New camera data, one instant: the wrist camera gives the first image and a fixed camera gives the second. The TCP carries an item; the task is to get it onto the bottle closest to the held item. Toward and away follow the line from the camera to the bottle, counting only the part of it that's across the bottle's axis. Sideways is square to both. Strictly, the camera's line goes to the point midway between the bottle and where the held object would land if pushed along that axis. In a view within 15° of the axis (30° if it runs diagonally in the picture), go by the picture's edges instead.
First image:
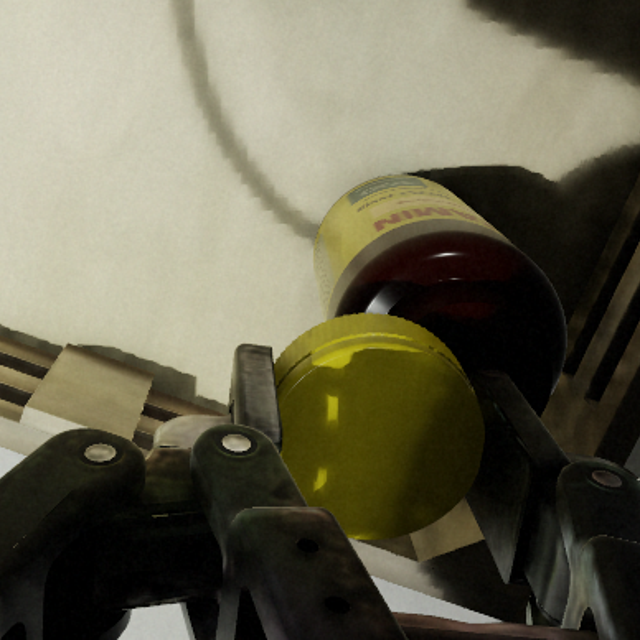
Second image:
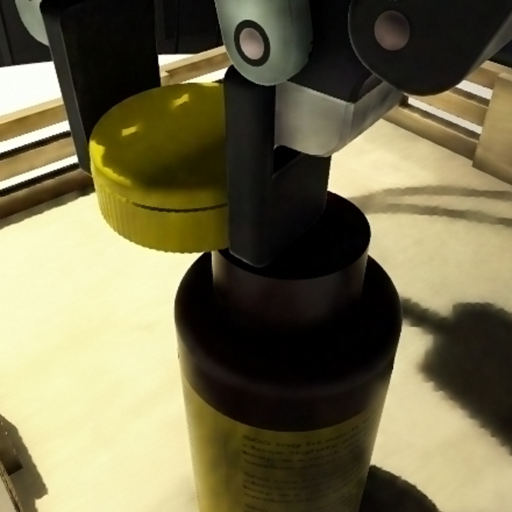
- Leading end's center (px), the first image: [363, 409]
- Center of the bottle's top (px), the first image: [468, 380]
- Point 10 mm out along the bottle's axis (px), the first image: [480, 401]
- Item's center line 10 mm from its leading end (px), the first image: [371, 434]
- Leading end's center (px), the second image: [193, 189]
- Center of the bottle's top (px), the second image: [289, 227]
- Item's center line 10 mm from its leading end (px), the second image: [190, 148]
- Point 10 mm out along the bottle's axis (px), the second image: [291, 185]
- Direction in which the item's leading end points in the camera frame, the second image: [0.07, 0.70, 0.71]
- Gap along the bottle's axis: 4.7 mm
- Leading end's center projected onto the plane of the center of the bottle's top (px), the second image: [195, 207]
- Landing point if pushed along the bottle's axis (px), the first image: [361, 400]
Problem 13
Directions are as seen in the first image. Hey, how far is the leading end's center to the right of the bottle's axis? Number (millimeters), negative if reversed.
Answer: -20.7
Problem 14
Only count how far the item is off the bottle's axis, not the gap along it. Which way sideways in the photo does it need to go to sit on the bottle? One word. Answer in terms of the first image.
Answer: right
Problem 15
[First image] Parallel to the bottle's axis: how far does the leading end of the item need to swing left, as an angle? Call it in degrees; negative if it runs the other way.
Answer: -1
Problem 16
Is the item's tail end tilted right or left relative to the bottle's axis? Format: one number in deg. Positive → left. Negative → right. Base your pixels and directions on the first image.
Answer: -1
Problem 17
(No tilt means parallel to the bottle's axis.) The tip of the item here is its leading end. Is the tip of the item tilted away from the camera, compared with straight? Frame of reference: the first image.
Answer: No
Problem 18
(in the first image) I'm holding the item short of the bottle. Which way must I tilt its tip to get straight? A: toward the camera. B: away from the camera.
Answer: B
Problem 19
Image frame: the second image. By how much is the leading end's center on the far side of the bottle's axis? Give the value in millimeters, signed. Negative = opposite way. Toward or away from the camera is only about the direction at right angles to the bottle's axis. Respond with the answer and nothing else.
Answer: 7.9
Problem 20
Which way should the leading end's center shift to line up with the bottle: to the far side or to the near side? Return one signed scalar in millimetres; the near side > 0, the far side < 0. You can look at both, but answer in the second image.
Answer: 7.9
